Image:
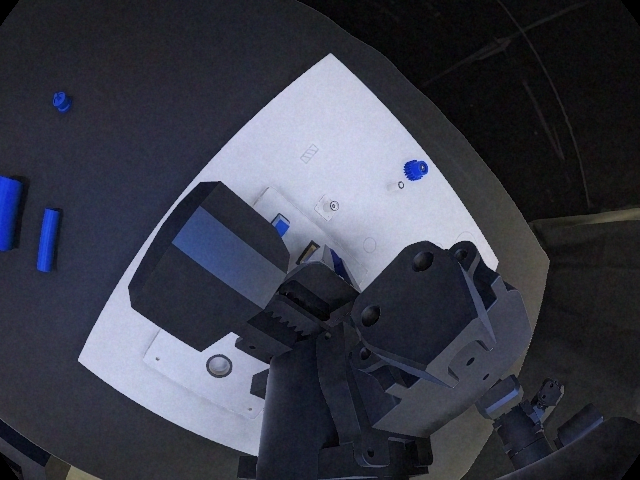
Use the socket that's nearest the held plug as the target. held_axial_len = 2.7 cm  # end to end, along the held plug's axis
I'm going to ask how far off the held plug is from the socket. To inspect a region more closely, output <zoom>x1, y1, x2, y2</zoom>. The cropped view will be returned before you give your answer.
<zoom>260, 210, 360, 310</zoom>
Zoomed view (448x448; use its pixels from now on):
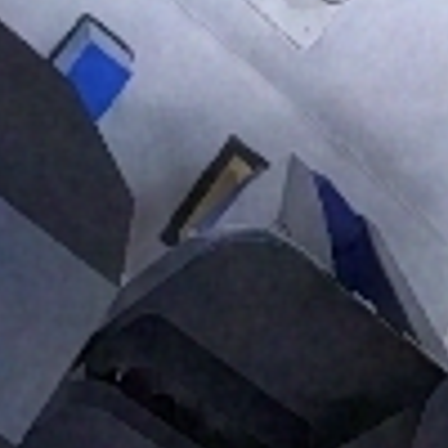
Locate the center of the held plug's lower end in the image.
(239, 211)
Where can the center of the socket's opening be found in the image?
(224, 210)
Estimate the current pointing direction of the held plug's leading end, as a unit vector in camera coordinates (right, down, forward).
[-0.38, -0.17, 0.91]
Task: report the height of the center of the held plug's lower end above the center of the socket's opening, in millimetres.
10.5
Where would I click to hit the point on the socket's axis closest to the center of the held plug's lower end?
(247, 213)
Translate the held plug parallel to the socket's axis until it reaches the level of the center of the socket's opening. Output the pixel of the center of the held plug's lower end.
(217, 208)
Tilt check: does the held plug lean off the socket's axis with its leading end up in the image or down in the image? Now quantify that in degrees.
Hard to tell from this view: probably between 25° up and 5° down. I'd look again from closer, or from another side.
